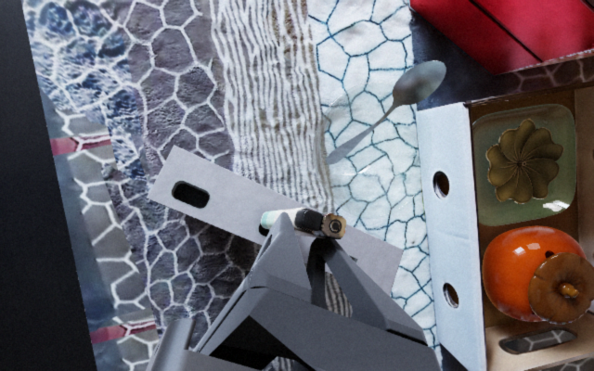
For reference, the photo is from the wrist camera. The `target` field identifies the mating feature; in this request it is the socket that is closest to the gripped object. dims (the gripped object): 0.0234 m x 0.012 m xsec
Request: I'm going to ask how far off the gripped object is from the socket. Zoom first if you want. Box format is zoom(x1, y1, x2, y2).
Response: zoom(240, 170, 340, 270)
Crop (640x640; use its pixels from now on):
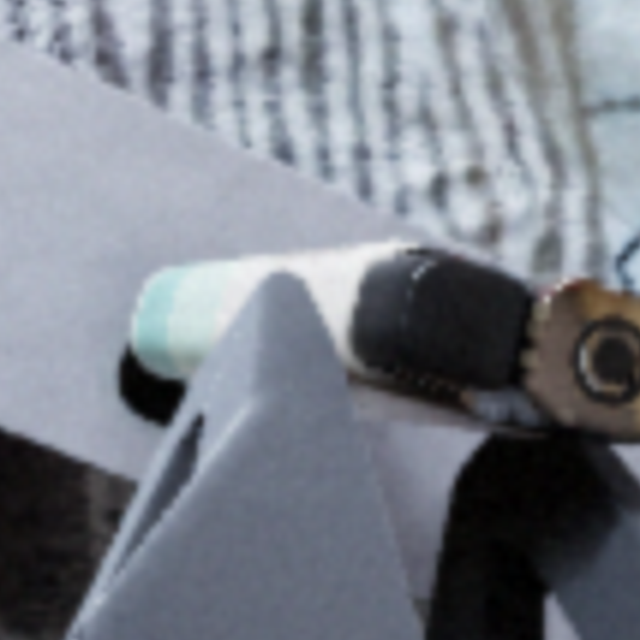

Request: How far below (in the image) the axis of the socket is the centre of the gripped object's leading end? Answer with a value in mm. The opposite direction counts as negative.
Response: -6

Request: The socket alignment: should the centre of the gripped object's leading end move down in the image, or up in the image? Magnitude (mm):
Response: 6 mm down

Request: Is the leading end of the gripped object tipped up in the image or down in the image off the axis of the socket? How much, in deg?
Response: 0°

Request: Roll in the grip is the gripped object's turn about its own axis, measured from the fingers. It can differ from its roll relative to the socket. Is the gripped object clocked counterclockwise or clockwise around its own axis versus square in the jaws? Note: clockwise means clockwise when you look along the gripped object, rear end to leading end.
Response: Counterclockwise

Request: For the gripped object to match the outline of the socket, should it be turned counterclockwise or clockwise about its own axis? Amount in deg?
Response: 7° clockwise

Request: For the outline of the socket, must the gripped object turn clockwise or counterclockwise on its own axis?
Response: Clockwise
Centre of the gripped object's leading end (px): (234, 339)
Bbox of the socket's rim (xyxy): [117, 306, 334, 472]
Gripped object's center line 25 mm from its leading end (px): (306, 339)
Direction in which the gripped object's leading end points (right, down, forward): [-0.35, 0.11, 0.93]
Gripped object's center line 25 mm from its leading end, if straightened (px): (290, 339)
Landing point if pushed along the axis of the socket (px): (230, 339)
